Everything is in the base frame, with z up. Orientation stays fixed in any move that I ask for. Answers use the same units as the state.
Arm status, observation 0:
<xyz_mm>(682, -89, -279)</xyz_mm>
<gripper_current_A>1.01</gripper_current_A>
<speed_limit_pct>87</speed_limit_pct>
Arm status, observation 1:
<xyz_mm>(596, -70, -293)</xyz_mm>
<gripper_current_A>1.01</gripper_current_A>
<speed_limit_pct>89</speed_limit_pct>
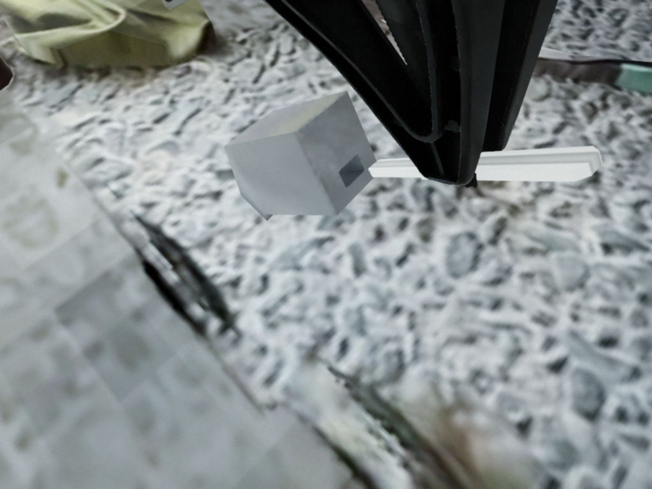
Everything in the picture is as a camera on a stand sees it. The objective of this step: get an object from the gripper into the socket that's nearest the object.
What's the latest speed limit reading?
89%
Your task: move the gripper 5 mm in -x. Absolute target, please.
(591, -70, -293)
